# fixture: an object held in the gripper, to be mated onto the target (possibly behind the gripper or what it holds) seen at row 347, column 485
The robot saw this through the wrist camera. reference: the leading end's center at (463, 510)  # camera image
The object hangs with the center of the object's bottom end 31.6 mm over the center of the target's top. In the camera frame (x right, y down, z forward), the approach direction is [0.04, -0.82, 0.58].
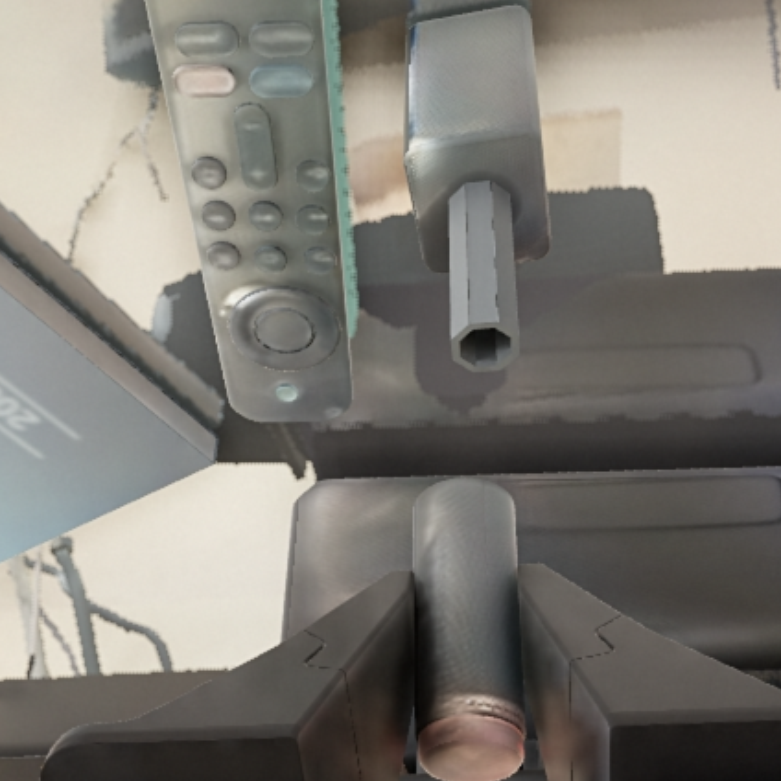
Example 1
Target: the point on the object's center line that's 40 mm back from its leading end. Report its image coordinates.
(469, 720)
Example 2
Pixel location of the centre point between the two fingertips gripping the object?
(475, 585)
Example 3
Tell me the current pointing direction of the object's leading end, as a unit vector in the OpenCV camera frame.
[0.04, -0.81, 0.59]
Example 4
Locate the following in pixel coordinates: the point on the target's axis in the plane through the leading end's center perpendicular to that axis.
(490, 484)
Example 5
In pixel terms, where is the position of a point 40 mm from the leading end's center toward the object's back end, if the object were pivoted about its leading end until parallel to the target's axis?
(468, 722)
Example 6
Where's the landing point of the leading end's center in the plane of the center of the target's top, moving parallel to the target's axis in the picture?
(460, 375)
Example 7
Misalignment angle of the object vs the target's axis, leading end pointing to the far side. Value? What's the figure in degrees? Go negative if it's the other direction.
1
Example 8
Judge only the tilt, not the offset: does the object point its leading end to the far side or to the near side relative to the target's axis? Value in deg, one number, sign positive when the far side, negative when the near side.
1
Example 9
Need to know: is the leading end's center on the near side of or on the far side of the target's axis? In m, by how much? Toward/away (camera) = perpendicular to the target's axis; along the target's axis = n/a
far side, 0.007 m
